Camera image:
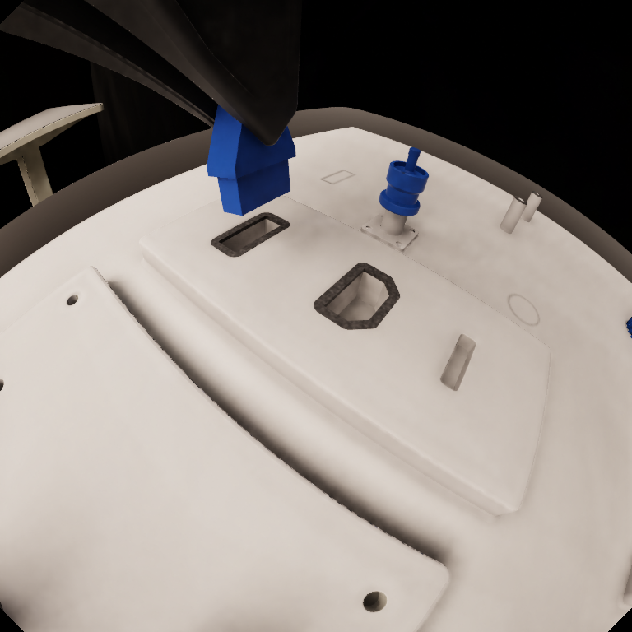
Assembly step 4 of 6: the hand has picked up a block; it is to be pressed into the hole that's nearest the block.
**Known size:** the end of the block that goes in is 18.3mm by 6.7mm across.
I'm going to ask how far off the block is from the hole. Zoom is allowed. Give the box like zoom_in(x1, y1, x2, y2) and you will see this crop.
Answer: zoom_in(150, 90, 360, 300)
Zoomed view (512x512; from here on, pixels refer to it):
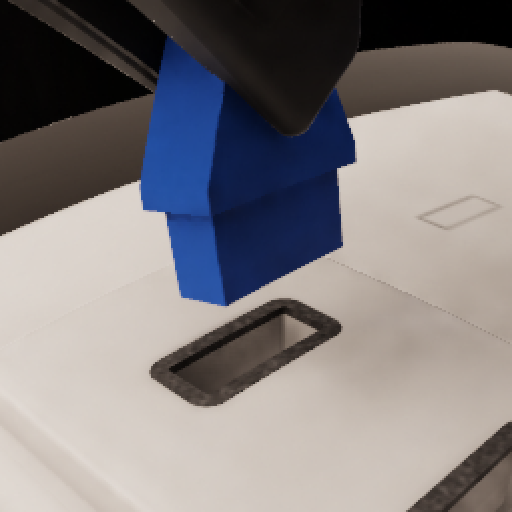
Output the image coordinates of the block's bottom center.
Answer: (265, 269)
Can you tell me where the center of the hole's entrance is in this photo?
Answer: (248, 346)
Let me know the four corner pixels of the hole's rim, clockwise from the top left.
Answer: (165, 369), (284, 305), (327, 326), (208, 395)
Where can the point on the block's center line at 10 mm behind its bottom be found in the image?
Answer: (254, 178)
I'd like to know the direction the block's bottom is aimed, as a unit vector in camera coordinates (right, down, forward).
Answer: [0.03, 0.73, 0.68]
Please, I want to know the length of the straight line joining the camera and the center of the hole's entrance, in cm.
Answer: 8.7 cm
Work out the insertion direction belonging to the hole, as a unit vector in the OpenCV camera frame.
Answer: [-0.12, 0.64, 0.76]
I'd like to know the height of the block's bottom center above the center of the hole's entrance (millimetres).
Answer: 12
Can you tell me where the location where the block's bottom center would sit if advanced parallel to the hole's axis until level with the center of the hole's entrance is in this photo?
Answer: (265, 364)
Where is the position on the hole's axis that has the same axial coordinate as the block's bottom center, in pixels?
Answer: (247, 253)
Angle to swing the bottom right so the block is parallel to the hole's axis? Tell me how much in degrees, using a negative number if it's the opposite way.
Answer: -7
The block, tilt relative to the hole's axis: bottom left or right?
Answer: right
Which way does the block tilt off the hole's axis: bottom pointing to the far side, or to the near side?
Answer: near side
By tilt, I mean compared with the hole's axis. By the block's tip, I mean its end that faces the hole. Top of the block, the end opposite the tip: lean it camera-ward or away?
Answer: Camera-ward
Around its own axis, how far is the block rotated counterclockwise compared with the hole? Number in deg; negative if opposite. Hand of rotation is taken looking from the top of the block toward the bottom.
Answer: 4
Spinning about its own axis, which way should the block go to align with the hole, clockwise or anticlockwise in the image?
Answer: It should go clockwise.
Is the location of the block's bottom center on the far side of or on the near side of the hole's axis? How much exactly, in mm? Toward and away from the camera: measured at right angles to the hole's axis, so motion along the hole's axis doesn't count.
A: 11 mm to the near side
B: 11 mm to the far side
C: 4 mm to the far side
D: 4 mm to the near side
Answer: D
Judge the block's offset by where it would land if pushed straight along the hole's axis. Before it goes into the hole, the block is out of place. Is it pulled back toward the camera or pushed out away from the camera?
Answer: Pulled back
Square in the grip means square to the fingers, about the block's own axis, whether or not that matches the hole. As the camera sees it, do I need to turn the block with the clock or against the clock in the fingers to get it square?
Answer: with
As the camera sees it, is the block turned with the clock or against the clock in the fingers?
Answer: against
